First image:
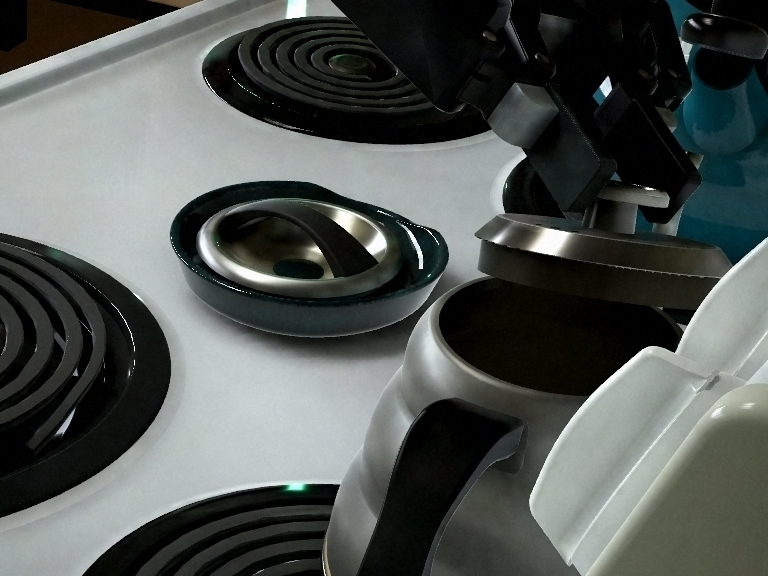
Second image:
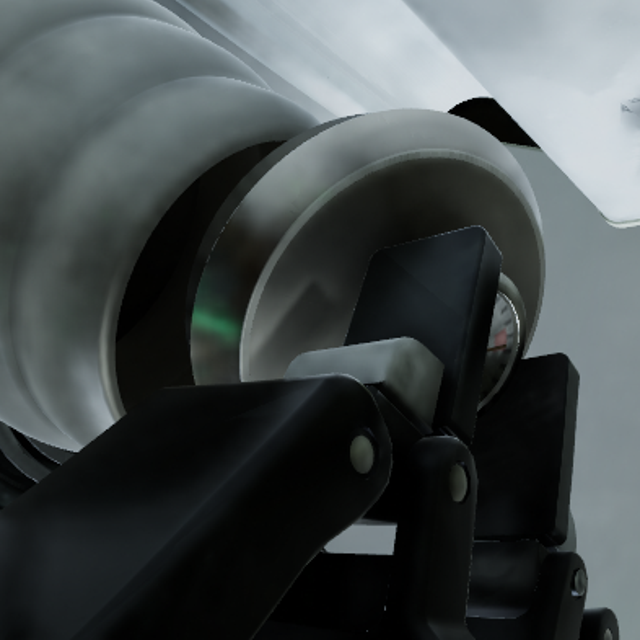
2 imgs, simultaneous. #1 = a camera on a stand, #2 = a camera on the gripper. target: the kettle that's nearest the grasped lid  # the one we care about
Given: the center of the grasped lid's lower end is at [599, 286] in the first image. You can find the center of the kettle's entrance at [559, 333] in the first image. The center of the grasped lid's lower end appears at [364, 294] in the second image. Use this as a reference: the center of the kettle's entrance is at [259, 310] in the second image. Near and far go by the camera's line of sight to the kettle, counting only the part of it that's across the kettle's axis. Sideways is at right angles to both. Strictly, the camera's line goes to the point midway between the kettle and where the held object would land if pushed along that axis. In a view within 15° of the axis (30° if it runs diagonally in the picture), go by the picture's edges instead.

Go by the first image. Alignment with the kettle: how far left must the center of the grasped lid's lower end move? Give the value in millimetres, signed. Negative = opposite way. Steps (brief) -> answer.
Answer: Leading end at [599, 286], kettle at [559, 333]
Gap along the axis ≈ 22.7 mm
Pushed straight in, it lands at [588, 348]
Its miss has a component of 31.3 px right
Scale that way ≈ 3.13 px/mm
Offset = 31.3 / 3.13 = 10.0 mm
So: 10.0

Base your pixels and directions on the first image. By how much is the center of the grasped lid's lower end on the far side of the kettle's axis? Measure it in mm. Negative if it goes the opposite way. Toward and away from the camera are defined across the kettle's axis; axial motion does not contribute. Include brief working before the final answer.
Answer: The first image: leading end at [599, 286], kettle at [559, 333]
The second image: leading end at [364, 294], kettle at [259, 310]
Let g be the gap along the axis, d the offset away from the first image's camera, and s the offset to the right in the first image
s ≈ 10.0 mm
In the first image it looks 16.5 mm out along the axis: 0.87 g + 0.49 d - 0.01 s = 16.5
In the second image it looks 18.5 mm out along the axis: 0.78 g - 0.55 d - 0.29 s = 18.5
Solving: g = 22.8 mm, d = -6.6 mm
So: -6.6

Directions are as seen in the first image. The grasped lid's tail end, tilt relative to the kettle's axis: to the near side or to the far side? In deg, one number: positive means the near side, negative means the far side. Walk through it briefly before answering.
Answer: If it were straight, the grasped lid would be seen about 63° from end-on
It's seen about 85° from end-on
Its tail end leans 85 - 63 = 22° to the far side, so its leading end points to the near side
So: -22

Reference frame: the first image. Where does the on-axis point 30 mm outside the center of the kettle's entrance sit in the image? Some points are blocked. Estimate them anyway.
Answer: [573, 251]

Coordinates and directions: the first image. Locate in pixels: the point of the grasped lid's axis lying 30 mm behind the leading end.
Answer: [614, 191]

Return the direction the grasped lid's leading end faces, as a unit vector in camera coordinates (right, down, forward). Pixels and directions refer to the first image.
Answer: [-0.14, 0.98, 0.11]

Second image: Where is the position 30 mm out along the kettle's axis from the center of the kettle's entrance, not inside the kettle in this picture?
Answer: [367, 357]

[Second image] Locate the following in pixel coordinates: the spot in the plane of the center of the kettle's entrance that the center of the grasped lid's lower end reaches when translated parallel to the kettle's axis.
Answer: [284, 264]
